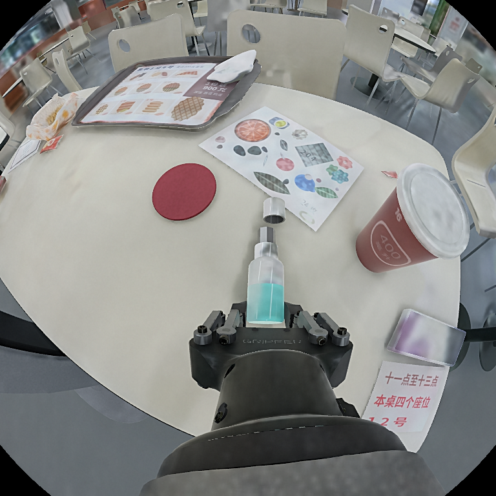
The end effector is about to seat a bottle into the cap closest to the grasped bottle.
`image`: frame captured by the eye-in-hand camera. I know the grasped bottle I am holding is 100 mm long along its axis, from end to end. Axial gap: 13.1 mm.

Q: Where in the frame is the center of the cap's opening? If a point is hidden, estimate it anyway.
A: x=274, y=219

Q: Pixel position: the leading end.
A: x=266, y=231

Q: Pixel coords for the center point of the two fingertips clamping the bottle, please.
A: x=264, y=302

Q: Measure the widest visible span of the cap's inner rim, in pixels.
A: 19

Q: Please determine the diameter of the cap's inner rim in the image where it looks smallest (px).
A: 8

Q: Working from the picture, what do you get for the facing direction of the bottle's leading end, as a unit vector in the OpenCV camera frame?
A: [0.04, -0.91, 0.41]

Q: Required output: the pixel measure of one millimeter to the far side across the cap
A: 0.4

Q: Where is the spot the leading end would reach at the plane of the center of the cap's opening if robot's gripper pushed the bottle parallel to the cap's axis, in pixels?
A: x=266, y=220

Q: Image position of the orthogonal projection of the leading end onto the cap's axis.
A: x=274, y=230

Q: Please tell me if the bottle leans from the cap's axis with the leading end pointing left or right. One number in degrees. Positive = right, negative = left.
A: -1

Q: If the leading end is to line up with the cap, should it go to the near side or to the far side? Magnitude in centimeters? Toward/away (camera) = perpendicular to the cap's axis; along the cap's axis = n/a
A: Unclear from this view: somewhere between 0.8 cm to the near side and 0.4 cm to the far side. A closer look or another angle would help.

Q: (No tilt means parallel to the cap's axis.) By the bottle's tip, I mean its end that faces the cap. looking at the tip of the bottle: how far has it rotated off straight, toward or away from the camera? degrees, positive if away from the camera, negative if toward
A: +7°

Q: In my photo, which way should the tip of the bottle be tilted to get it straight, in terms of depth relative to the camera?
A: Toward the camera
